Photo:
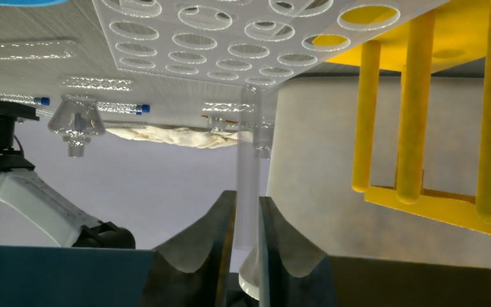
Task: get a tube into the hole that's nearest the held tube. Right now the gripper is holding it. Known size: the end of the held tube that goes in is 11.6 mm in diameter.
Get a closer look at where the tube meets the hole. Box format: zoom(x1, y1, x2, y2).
zoom(180, 40, 300, 160)
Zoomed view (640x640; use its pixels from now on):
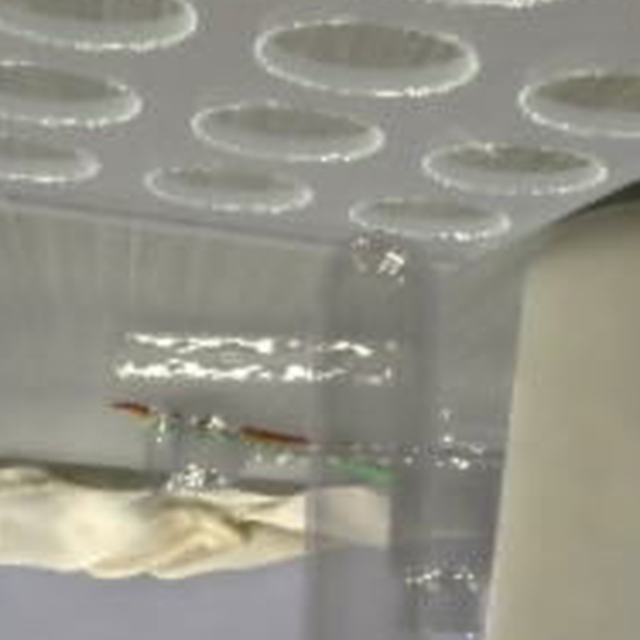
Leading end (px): [381, 233]
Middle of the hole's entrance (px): [430, 220]
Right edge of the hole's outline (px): [507, 225]
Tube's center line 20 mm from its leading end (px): [372, 450]
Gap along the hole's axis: 1.0 mm
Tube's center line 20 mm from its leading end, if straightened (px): [366, 452]
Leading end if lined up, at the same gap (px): [429, 231]
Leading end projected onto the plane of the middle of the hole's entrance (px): [381, 222]
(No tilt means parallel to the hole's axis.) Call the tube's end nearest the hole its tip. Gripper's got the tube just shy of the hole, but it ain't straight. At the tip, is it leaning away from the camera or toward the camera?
Away
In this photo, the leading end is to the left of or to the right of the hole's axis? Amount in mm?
4.4 mm left
